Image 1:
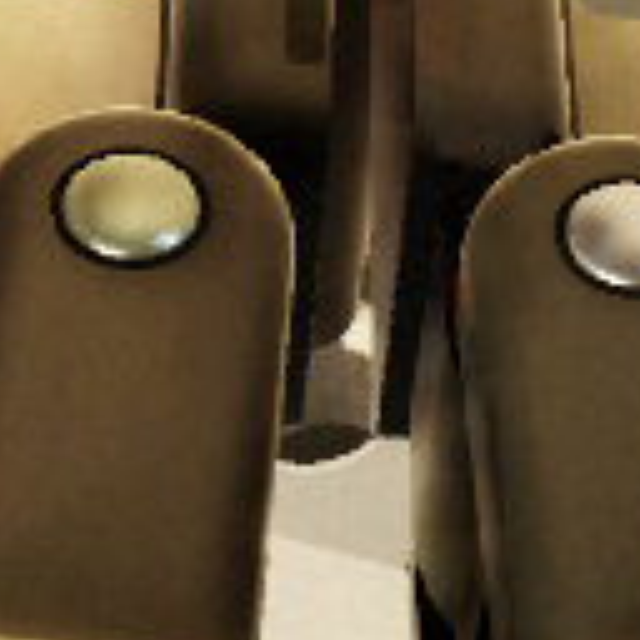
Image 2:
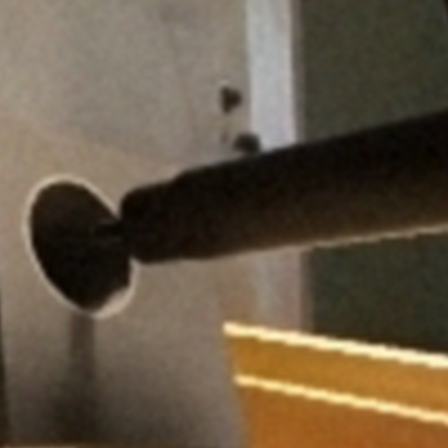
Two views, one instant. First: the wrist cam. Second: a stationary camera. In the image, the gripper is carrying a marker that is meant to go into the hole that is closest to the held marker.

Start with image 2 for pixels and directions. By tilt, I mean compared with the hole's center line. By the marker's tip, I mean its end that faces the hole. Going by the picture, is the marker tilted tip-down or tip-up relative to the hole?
tip-up

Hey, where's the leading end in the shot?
(96, 234)

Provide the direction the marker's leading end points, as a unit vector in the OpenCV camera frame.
[-0.58, 0.24, 0.78]

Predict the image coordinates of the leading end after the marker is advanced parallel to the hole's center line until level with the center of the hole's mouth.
(84, 241)

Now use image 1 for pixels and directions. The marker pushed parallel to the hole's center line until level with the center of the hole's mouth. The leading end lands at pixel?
(301, 382)

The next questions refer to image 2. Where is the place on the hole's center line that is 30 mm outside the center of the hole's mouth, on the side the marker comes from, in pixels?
(373, 88)

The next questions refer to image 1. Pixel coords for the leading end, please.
(299, 371)

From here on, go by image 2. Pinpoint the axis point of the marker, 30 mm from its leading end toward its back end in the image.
(403, 177)

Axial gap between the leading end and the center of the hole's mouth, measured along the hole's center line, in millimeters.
1.7 mm

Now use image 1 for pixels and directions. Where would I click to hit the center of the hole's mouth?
(306, 378)

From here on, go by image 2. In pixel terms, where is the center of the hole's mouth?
(82, 244)

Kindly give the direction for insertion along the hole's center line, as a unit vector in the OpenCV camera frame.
[-0.62, 0.46, 0.64]

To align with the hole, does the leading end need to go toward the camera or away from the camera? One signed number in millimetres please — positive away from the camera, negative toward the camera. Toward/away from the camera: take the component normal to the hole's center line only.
-0.4

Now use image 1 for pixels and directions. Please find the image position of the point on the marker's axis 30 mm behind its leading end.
(329, 46)

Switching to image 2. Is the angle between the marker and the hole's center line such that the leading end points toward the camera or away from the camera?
Away

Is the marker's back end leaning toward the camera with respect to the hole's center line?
Yes

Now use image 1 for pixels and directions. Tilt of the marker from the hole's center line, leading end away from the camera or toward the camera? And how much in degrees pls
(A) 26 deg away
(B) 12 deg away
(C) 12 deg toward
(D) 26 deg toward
C
